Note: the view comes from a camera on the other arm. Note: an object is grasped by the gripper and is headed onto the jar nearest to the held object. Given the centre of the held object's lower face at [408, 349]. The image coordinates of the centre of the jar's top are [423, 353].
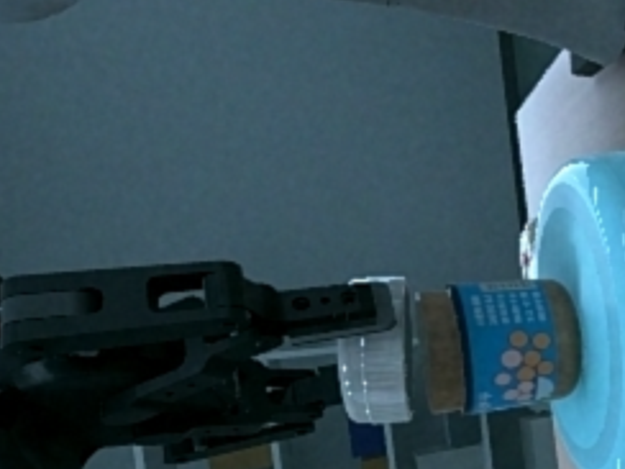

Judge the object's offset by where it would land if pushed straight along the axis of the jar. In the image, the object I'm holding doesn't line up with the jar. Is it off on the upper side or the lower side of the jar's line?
upper

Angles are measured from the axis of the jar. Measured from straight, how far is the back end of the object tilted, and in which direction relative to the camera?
6°, away from the camera

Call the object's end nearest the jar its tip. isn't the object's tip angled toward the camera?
yes

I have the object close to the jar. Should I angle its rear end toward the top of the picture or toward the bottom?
Bottom

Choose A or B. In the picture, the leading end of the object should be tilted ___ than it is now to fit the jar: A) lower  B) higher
B

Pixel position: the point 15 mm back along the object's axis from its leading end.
[372, 350]

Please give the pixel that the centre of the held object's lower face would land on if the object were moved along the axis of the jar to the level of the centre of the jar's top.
[423, 347]

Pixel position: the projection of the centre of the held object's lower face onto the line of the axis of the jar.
[409, 354]
